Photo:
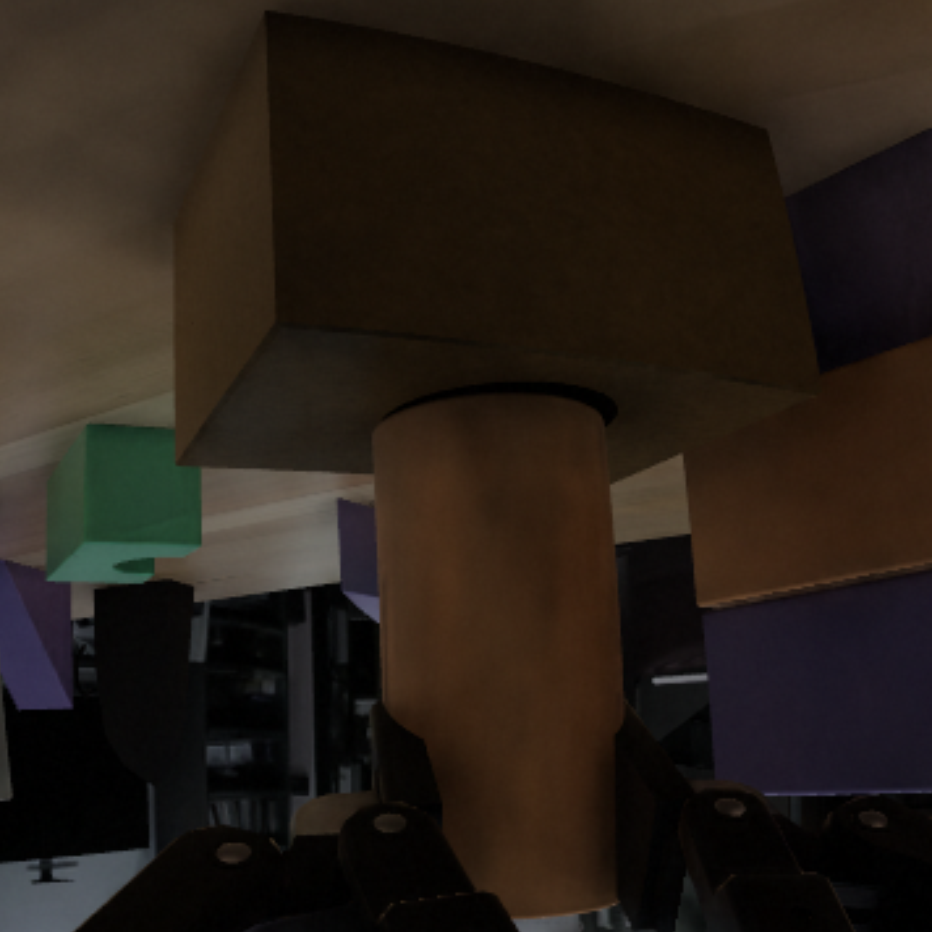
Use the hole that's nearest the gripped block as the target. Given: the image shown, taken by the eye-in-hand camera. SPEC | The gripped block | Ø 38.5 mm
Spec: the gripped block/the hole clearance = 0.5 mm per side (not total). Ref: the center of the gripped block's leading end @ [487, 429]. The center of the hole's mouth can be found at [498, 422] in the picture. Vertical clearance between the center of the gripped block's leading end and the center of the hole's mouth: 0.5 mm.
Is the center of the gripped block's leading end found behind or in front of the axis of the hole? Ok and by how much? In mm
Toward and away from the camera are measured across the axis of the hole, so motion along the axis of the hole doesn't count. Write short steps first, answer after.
Leading end at [487, 429], hole at [498, 422]
Gap along the axis ≈ 0.5 mm
Pushed straight in, it lands at [487, 426]
Its miss has a component of 3.3 px away from the viewer
Scale that way ≈ 1.79 px/mm
Offset = 3.3 / 1.79 = 1.8 mm
Answer: behind, 1.8 mm
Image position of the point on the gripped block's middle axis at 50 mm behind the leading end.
[504, 738]
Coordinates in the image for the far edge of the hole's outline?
[500, 454]
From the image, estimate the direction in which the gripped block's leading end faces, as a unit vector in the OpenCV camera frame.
[-0.02, -0.99, 0.13]
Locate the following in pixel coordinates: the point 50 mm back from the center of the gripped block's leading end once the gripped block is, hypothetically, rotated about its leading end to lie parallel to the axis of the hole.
[507, 738]
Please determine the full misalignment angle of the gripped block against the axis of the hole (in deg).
1°
